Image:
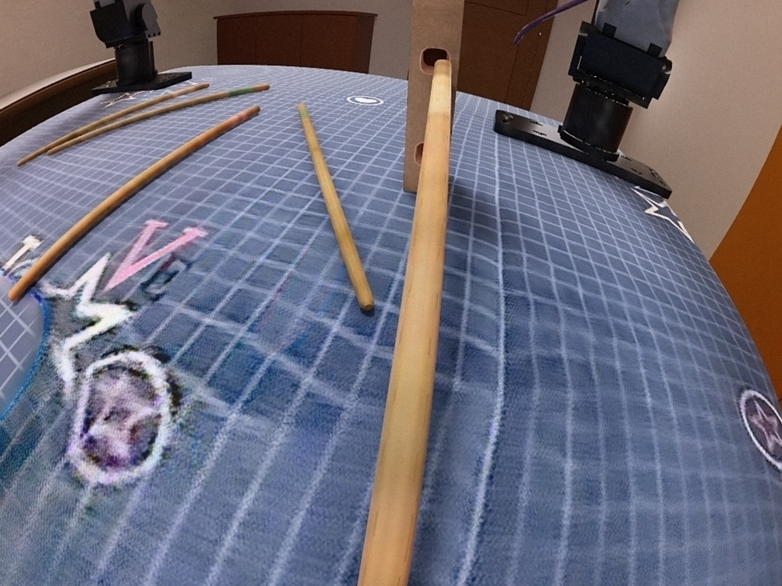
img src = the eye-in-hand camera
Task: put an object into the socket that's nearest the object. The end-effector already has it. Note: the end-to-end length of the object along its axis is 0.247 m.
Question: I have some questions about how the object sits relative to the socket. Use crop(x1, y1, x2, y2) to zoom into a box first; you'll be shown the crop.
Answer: crop(380, 10, 480, 110)
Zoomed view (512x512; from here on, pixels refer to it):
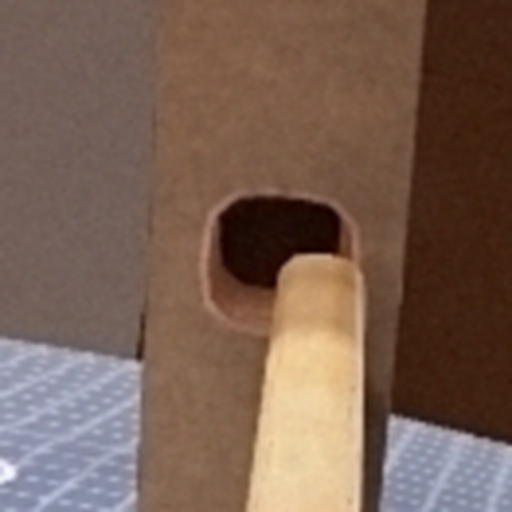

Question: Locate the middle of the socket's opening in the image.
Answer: [280, 263]

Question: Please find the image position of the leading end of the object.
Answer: [321, 283]

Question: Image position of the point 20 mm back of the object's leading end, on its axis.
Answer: [314, 369]

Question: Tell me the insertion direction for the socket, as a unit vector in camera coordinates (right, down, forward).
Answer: [0.11, -0.68, 0.72]

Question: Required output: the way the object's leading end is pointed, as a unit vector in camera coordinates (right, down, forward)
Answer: [0.14, -0.82, 0.55]

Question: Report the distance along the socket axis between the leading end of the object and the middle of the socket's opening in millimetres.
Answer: Can't tell exactly from nearly end-on: roughly 11 to 30 mm. A side view would help.

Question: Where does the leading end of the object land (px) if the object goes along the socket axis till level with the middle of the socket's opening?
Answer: [317, 264]

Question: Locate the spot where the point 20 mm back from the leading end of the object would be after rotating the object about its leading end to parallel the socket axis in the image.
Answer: [326, 313]

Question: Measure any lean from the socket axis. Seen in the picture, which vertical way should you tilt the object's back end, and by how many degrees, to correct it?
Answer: Up, 13°

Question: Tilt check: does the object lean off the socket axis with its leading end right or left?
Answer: right

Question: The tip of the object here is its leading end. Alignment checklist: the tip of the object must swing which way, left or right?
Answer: left
